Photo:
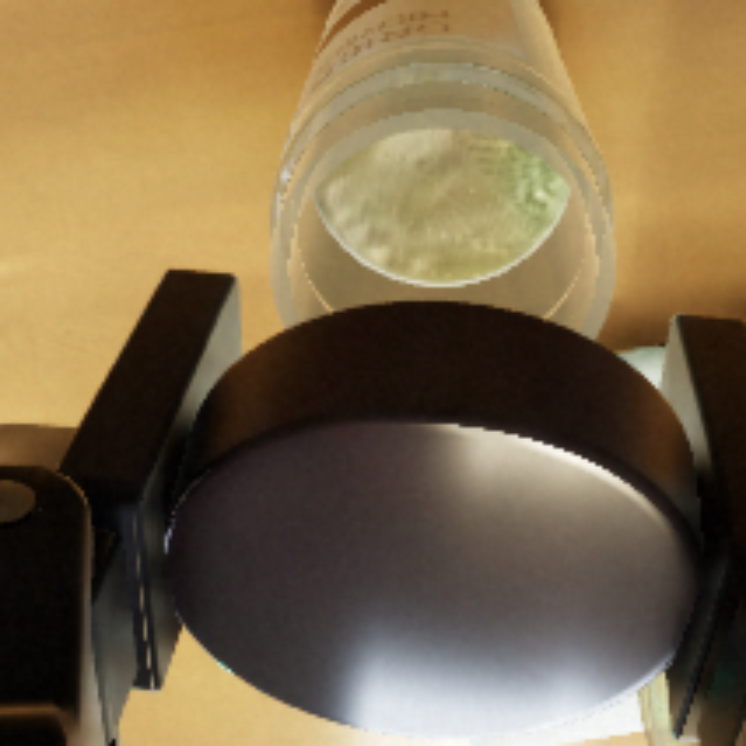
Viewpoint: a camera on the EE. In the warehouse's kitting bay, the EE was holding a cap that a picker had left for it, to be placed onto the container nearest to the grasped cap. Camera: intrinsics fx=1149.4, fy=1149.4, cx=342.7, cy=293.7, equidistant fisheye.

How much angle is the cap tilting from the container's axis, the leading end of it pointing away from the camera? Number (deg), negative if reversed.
-11

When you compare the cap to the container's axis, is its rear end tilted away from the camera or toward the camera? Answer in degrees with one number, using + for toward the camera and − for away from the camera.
-11

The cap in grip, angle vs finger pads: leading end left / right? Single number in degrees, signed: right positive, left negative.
0

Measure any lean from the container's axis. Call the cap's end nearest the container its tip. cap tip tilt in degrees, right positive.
4

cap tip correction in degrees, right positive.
-4

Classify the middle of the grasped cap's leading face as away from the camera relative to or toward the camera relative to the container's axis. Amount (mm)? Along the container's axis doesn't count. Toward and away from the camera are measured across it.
Away, 4.2 mm

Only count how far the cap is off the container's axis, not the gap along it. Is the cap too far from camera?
Yes
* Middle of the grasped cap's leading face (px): [439, 496]
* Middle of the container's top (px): [443, 275]
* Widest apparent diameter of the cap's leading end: 508 px
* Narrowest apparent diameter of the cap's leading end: 340 px
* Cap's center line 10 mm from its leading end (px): [430, 588]
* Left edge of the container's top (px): [268, 278]
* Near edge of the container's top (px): [440, 107]
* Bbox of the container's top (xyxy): [270, 109, 617, 421]
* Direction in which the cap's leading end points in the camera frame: [0.13, -0.62, 0.77]
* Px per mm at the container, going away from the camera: 8.1
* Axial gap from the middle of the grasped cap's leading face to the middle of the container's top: 34.2 mm
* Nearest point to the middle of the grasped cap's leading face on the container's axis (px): [446, 456]
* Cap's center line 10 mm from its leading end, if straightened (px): [439, 572]
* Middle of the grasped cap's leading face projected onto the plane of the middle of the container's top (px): [438, 309]
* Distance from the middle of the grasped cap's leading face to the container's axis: 4.3 mm
